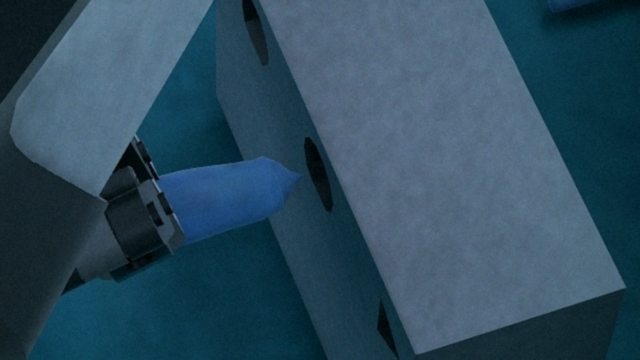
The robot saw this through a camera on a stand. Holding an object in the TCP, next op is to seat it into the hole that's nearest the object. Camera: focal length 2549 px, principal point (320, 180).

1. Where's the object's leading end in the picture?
(305, 174)
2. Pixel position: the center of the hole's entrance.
(318, 175)
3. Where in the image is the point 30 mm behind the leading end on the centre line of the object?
(183, 207)
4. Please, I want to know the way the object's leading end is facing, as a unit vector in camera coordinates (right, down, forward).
[0.93, -0.25, 0.25]
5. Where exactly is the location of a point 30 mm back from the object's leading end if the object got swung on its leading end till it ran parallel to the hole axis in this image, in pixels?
(184, 211)
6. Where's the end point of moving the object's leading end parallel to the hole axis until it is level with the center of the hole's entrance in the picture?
(319, 170)
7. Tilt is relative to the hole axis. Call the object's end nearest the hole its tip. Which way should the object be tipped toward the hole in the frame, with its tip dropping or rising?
rising
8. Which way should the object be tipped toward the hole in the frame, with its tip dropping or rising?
rising
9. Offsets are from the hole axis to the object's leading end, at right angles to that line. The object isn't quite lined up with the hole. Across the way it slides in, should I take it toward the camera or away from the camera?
away
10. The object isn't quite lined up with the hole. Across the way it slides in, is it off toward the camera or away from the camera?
toward
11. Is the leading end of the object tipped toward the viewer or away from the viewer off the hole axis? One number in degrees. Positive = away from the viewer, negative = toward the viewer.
2
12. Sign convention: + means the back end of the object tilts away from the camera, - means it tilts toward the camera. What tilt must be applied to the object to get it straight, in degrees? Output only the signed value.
+2
